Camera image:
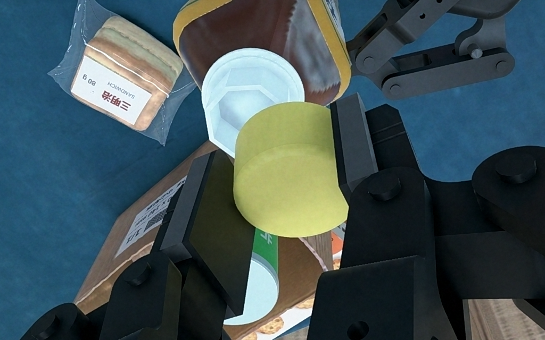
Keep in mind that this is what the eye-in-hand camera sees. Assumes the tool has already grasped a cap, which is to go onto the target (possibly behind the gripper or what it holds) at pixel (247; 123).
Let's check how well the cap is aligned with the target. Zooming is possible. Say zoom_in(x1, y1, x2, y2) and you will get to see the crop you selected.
zoom_in(100, 0, 420, 320)
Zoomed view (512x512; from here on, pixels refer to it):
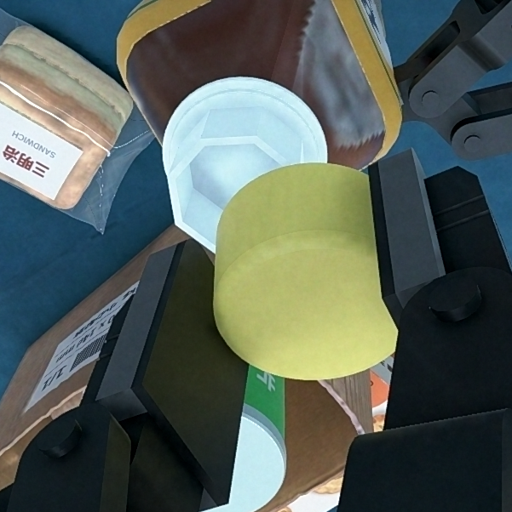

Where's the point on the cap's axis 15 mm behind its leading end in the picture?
x=315, y=305

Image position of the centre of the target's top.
x=235, y=198

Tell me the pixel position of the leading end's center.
x=311, y=240

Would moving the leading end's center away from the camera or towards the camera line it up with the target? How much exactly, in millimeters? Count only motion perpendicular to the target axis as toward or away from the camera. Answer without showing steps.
Away, 3.4 mm

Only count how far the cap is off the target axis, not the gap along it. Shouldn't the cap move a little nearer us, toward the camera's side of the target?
No

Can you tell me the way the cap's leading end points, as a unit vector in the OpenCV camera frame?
[-0.01, -0.67, 0.74]

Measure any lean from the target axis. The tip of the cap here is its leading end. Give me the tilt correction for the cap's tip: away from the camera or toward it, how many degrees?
Away from the camera, 9.3°

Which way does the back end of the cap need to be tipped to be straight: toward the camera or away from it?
The back end needs to be tipped toward the camera.

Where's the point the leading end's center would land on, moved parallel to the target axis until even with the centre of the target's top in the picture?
x=314, y=191

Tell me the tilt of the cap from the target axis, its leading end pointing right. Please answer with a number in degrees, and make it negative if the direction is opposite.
-4.9

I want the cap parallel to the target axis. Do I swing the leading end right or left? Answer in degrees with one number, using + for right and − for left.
4.9

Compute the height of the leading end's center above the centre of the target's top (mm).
17.3 mm

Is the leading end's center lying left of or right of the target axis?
Right
